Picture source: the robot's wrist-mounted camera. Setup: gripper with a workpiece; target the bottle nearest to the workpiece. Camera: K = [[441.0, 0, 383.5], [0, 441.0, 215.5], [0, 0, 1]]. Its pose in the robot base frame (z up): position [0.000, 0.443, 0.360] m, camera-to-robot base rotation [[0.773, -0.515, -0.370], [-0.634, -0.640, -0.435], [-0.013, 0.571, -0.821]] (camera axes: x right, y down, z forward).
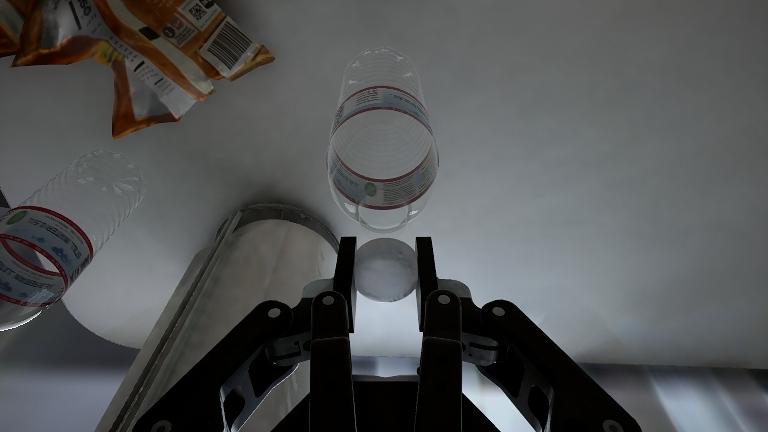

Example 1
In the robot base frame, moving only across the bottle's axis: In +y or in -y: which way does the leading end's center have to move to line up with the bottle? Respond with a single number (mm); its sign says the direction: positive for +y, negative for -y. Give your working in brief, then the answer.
Move right ≈ -1.6 mm, along [0.76, -0.65, 0.00]
Move away from the camera ≈ -6.8 mm, along [-0.65, -0.76, 0.00]
y: -1.6 × -0.65 + -6.8 × -0.76 = 6.2 mm
=> 6.2

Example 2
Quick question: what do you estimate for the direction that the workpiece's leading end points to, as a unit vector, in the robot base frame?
[0.00, 0.00, -1.00]

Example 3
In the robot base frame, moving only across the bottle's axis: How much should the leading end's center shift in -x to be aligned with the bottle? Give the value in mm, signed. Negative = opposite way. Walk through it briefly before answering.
Move right ≈ -1.6 mm, along [0.76, -0.65, 0.00]
Move away from the camera ≈ -6.8 mm, along [-0.65, -0.76, 0.00]
x: -1.6 × 0.76 + -6.8 × -0.65 = 3.2 mm
=> -3.2

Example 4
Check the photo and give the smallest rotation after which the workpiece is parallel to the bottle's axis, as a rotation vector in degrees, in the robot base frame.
[0, 0, 0]

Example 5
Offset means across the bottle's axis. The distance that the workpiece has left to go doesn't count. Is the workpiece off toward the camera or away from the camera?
away from the camera

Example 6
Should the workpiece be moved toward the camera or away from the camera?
toward the camera

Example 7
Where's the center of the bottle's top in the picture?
(382, 222)

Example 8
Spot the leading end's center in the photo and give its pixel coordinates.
(385, 262)

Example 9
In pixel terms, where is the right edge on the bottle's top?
(407, 223)

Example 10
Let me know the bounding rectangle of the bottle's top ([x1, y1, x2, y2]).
[359, 202, 407, 242]

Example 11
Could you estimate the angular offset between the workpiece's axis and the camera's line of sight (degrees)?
41°

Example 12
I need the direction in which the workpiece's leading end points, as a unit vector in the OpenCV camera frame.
[0.01, -0.57, 0.82]

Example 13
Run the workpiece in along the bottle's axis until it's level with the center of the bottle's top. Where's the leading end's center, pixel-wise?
(386, 234)
